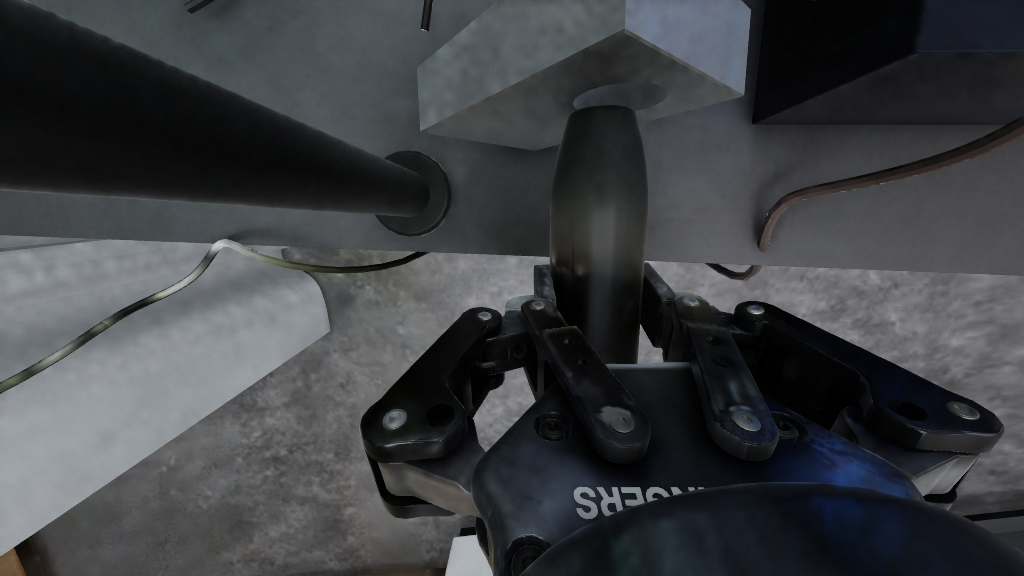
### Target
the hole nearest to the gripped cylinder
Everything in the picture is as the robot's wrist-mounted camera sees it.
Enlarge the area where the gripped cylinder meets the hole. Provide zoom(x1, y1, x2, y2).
zoom(360, 10, 850, 500)
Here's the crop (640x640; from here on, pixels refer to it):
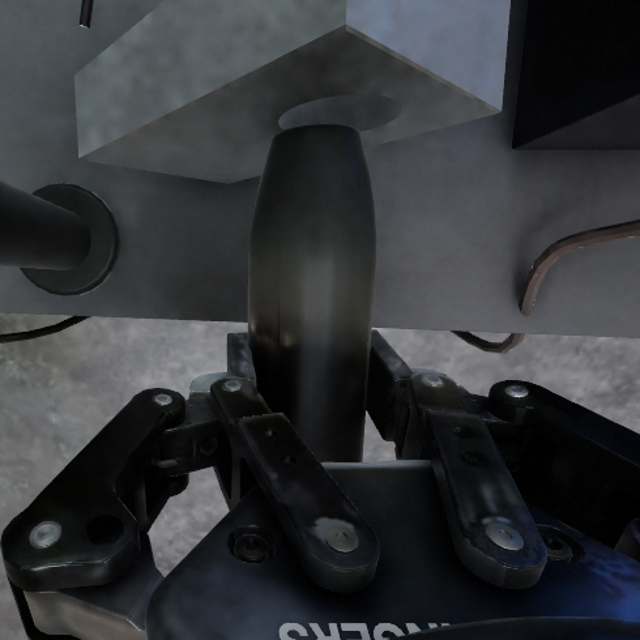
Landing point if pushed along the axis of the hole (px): [315, 120]
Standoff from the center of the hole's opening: 3.2 mm
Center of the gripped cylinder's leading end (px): [315, 131]
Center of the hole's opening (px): [338, 118]
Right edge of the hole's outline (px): [402, 111]
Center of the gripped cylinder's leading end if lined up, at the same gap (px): [338, 129]
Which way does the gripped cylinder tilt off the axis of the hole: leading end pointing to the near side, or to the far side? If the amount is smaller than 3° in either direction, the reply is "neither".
Near side
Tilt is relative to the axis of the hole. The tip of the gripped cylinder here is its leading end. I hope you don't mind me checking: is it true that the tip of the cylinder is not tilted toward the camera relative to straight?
No
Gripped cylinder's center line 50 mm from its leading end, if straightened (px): [311, 303]
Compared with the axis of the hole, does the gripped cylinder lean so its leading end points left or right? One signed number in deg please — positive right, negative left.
1
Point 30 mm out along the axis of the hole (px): [335, 225]
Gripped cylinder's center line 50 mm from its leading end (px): [308, 302]
